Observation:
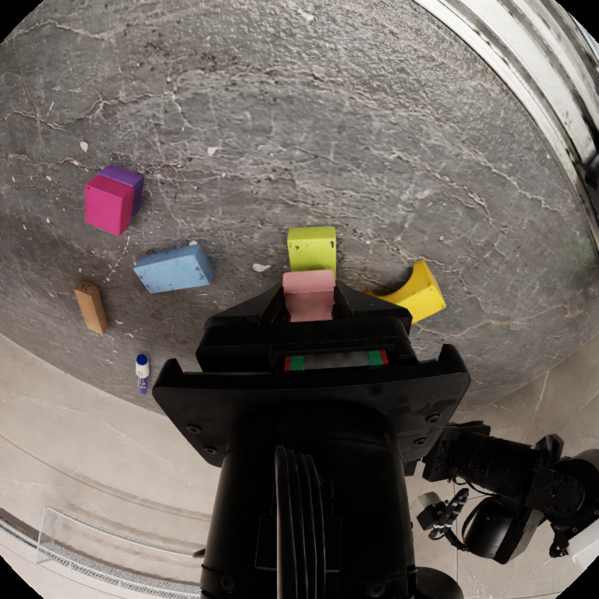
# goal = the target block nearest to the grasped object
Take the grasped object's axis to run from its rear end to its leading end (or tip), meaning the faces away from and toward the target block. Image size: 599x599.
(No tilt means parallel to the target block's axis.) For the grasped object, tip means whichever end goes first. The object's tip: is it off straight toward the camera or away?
Toward, by 12°.
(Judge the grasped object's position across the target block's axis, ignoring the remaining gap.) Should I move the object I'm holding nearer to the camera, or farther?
I should move it nearer.
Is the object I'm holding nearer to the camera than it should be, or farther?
It's farther than it should be.
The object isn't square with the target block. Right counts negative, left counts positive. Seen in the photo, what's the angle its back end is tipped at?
-4°
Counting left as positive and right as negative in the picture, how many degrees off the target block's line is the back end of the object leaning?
-4°
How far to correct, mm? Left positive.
-1.4 mm
